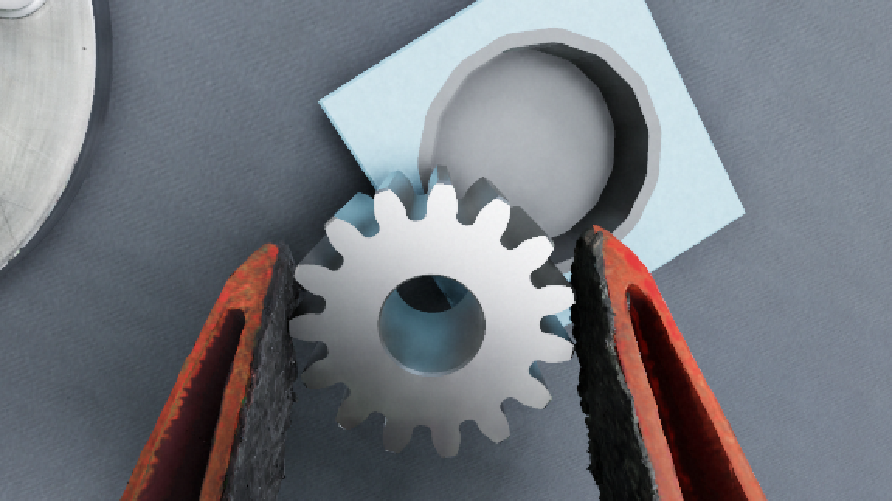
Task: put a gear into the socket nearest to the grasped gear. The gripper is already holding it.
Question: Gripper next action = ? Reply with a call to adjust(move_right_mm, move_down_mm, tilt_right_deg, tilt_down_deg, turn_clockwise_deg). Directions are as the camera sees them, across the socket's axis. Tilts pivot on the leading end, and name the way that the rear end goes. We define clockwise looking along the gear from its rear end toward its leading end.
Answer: adjust(23.2, -21.5, 7, 2, 0)
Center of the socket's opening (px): (542, 158)
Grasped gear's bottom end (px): (432, 274)
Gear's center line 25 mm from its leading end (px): (431, 325)
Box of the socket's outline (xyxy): [432, 44, 648, 265]
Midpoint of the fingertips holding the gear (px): (431, 233)
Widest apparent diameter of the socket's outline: 227 px
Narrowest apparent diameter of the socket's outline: 212 px
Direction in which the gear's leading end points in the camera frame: [0.02, -0.15, 0.99]
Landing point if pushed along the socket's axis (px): (428, 264)
